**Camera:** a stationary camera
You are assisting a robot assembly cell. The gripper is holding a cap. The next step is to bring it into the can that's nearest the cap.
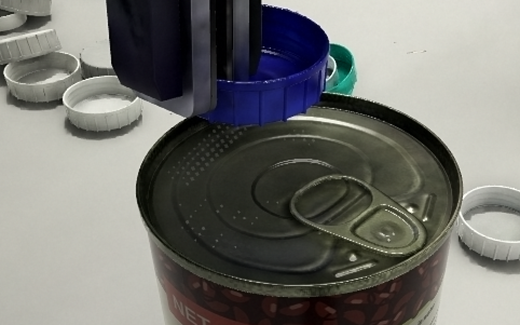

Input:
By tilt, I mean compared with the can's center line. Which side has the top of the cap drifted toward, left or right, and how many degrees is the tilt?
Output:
Right, 2°
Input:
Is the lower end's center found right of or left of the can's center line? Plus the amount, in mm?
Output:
left, 12.7 mm
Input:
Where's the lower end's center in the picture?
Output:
(245, 83)
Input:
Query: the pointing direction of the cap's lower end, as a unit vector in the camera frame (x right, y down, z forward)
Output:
[-0.09, 0.76, 0.64]
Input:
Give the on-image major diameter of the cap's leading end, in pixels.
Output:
161 px
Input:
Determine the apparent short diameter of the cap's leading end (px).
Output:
82 px
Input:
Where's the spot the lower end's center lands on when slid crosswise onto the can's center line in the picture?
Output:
(302, 130)
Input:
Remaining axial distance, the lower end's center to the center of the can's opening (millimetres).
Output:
11.1 mm
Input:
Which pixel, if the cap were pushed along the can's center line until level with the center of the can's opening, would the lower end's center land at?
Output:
(248, 121)
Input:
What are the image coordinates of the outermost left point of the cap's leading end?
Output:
(163, 81)
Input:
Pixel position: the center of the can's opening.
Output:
(302, 170)
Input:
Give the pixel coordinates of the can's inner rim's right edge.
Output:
(455, 166)
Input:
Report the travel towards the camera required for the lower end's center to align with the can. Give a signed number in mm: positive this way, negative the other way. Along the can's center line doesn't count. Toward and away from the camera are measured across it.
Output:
21.8
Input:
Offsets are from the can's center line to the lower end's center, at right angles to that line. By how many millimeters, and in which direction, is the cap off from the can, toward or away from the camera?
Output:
21.8 mm away from the camera
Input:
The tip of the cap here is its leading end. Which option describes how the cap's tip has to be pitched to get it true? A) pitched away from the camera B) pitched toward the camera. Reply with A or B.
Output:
B
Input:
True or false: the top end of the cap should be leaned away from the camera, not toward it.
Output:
True
